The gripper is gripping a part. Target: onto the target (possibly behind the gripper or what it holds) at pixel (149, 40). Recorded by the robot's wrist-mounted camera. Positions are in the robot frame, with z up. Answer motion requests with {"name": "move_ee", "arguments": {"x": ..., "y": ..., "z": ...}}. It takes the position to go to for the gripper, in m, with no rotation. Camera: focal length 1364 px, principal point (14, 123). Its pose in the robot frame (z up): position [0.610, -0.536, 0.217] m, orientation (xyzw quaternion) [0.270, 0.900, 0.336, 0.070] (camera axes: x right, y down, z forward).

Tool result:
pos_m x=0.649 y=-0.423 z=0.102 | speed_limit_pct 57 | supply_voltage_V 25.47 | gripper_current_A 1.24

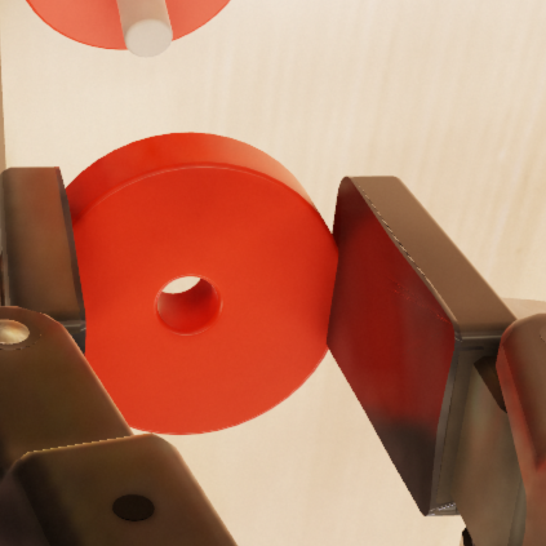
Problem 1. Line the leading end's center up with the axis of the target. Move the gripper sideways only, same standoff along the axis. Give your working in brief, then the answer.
Now at x=0.649 y=-0.423 z=0.102
Move by x=-0.005 y=-0.008 z=0.000
x: 0.649 - 0.005 = 0.644
y: -0.423 - 0.008 = -0.431
z: 0.102 + 0.000 = 0.102
Final answer: {"name": "move_ee", "arguments": {"x": 0.644, "y": -0.431, "z": 0.102}}
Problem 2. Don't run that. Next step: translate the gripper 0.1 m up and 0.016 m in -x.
{"name": "move_ee", "arguments": {"x": 0.633, "y": -0.423, "z": 0.202}}
